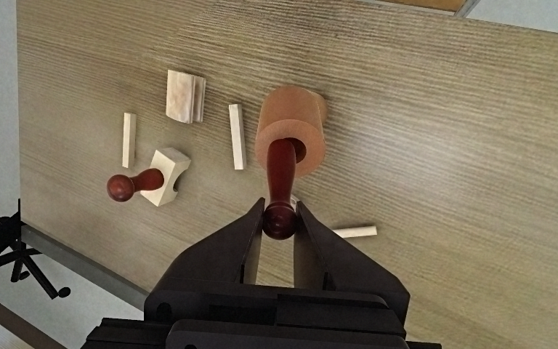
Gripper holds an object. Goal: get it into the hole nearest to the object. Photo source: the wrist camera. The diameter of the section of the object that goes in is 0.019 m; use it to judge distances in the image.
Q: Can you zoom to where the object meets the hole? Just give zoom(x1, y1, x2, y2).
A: zoom(220, 100, 350, 230)
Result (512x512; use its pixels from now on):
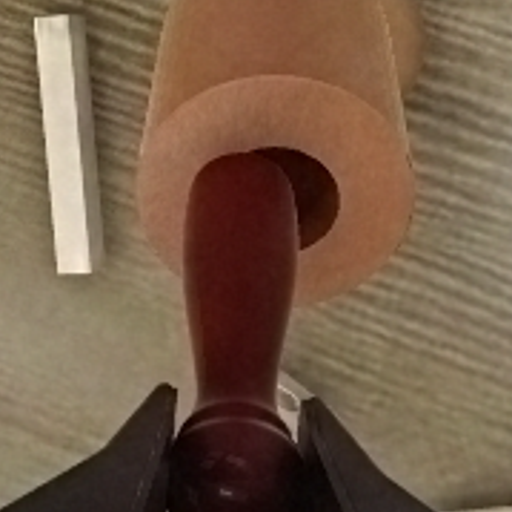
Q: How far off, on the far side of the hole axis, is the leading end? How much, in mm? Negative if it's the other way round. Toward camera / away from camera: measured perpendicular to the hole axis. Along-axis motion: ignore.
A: -2.6
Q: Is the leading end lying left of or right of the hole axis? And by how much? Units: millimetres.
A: left, 5.7 mm
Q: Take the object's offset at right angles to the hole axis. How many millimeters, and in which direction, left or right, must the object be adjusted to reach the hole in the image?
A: 5.7 mm, right
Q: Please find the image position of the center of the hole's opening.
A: (274, 203)
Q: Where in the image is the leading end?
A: (241, 194)
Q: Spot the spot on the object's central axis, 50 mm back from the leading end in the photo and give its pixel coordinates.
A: (233, 404)
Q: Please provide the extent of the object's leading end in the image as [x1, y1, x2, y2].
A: [189, 149, 293, 236]
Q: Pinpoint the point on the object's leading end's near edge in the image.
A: (241, 149)
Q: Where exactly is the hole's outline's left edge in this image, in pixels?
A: (209, 201)
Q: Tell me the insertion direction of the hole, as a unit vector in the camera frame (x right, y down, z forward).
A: [0.03, -0.64, 0.77]
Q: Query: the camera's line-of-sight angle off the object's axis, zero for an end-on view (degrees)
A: 35°
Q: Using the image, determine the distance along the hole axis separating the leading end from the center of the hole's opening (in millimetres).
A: 1.4 mm
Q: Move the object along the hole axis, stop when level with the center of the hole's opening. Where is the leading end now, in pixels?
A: (241, 189)
